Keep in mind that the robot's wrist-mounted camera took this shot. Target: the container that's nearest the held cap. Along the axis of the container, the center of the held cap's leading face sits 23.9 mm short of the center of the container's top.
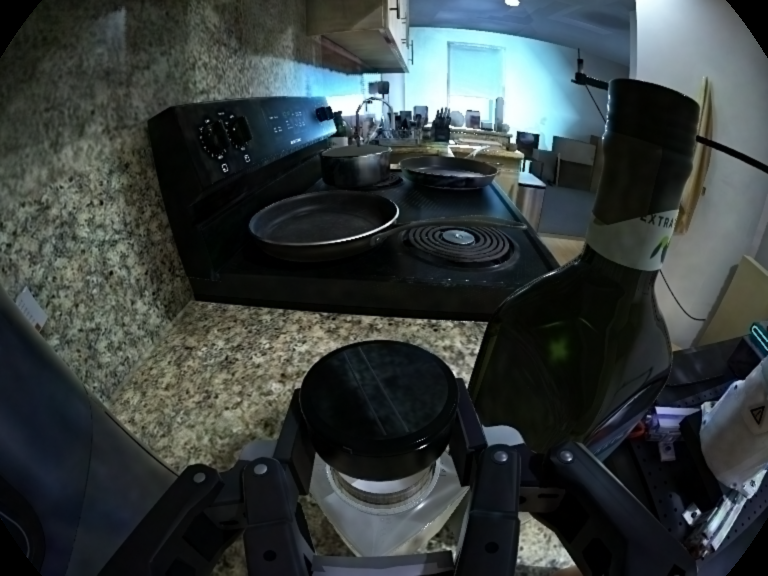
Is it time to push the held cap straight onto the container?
Not yet. Tilt the held cap's top 8 deg closer to the camera, pivoting on its bottom. Move the held cap 0.9 mm farther from the camera. Then slide it straight on.
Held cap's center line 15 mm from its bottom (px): (379, 393)
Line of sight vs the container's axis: 27 deg
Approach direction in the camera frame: [0.02, 0.83, 0.56]
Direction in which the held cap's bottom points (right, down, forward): [0.02, 0.90, 0.44]
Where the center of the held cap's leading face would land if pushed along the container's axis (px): (381, 447)
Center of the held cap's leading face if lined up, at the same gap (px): (380, 418)
